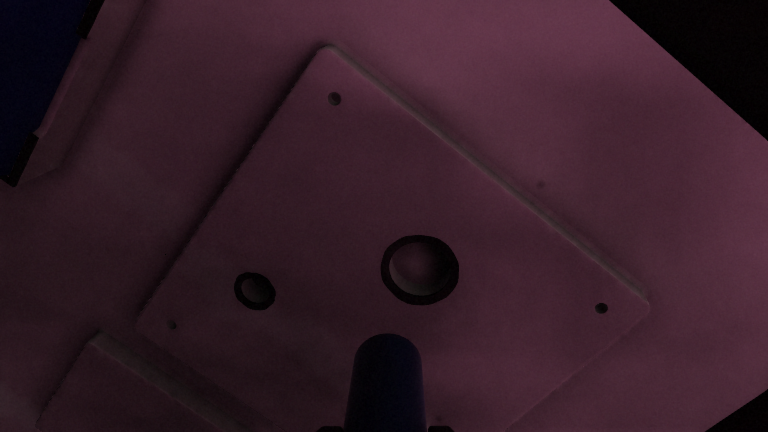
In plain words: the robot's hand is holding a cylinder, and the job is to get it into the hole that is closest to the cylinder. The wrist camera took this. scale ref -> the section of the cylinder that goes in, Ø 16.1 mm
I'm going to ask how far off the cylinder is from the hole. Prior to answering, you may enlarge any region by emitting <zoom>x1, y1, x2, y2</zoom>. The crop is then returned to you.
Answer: <zoom>280, 102, 610, 432</zoom>
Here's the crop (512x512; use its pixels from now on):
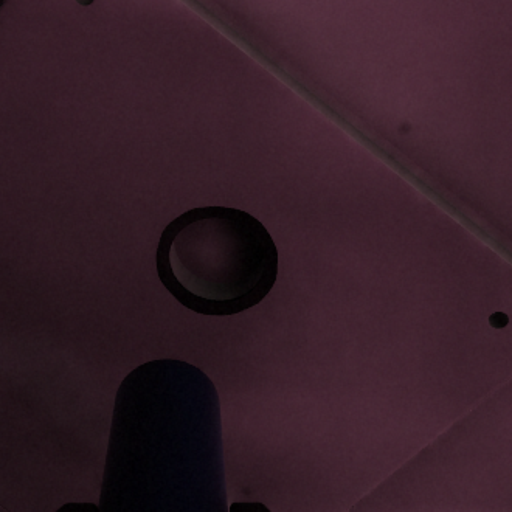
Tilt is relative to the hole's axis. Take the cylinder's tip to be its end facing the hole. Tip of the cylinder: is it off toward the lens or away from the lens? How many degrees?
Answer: Away from the lens, 9°
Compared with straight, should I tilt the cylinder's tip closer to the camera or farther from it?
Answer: Closer to the camera.
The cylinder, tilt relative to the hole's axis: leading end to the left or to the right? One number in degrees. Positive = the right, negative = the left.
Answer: -5
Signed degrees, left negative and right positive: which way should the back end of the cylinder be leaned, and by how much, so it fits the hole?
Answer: -5°
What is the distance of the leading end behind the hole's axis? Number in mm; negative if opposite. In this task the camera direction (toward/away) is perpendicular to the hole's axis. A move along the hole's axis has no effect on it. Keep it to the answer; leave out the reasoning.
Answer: 10
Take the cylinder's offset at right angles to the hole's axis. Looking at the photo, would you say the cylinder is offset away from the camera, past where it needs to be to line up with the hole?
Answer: Yes
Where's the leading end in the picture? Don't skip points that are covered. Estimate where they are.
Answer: (167, 405)
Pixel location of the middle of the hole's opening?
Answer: (216, 261)
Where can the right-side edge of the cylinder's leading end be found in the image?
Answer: (219, 414)
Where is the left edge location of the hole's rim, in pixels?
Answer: (169, 251)
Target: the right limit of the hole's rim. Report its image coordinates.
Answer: (264, 270)
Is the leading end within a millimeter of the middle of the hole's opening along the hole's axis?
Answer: no
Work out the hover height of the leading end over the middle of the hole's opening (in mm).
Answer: 29
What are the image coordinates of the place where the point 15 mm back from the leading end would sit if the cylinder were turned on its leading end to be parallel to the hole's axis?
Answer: (152, 474)
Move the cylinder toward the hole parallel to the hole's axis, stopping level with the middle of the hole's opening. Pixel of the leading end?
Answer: (188, 305)
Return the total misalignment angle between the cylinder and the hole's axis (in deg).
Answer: 11
